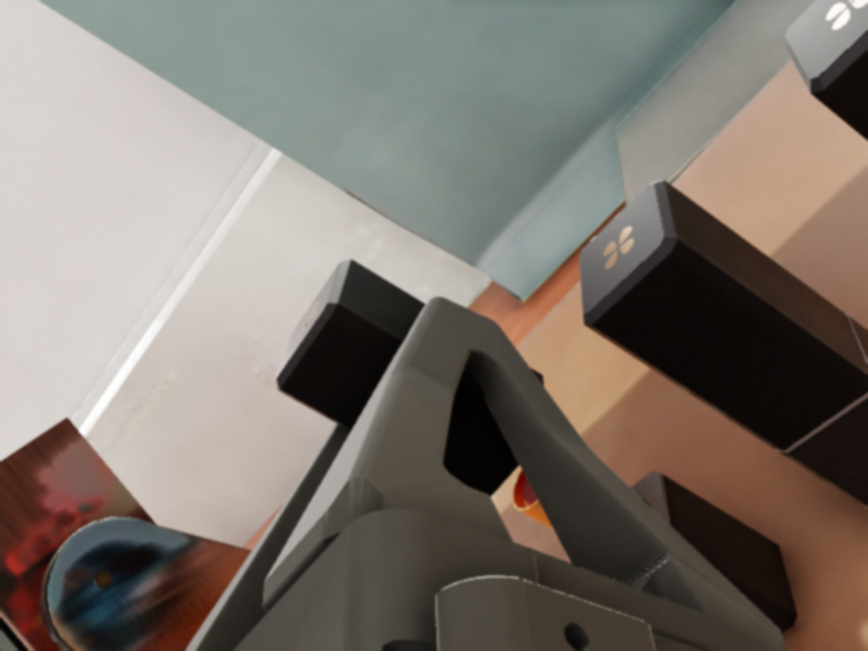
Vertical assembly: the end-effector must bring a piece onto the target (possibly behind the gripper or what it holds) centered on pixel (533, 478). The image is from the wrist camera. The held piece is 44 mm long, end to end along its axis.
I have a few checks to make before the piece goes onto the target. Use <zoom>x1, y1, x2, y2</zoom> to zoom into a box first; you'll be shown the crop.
<zoom>280, 210, 670, 600</zoom>
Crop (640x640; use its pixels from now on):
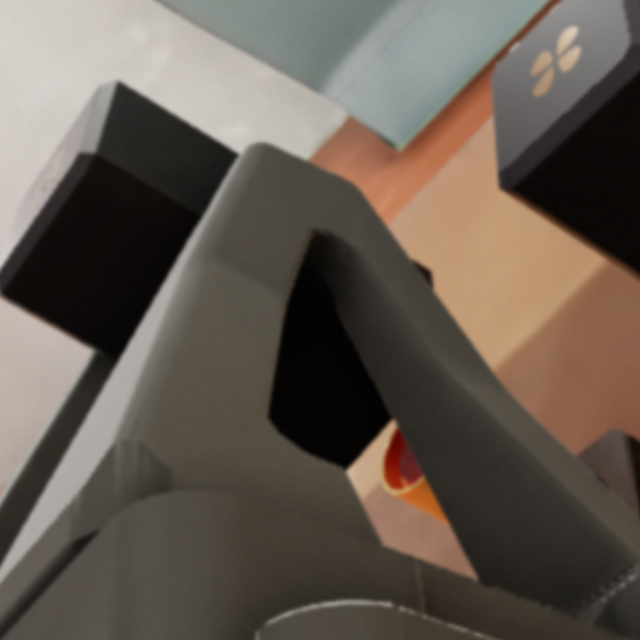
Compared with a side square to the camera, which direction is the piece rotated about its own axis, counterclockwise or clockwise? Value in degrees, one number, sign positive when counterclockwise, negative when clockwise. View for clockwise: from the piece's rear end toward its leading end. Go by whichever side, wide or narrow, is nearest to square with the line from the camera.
-30
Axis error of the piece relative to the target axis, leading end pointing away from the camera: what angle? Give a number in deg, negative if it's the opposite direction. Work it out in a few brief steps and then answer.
Leading end at [380, 374]
30 mm back along its center line: [157, 243]
If it were straight, that would be at [162, 245]
The difference has a component of 6.6 px away from the camera
At about 2.56 px/mm, that's 6.6 / 2.56 = 2.6 mm
Its rear end leans asin(2.6 / 30) = 5° that way, so its leading end points towards the camera
=> -5
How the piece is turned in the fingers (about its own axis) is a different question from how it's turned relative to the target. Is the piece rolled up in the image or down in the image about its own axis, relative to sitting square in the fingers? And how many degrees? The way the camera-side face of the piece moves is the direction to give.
up, 8°
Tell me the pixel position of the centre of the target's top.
[416, 441]
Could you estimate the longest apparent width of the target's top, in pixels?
115 px
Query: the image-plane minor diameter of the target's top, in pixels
53 px
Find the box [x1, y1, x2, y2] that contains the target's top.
[380, 389, 453, 493]
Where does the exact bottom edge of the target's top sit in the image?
[388, 492]
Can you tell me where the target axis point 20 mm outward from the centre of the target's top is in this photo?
[276, 360]
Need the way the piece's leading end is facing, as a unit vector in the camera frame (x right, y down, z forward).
[0.83, 0.50, 0.23]
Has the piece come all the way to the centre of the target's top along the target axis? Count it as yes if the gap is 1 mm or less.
no
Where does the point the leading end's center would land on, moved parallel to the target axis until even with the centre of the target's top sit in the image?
[435, 407]
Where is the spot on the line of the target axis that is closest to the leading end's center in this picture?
[361, 409]
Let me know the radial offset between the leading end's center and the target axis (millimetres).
4.5 mm
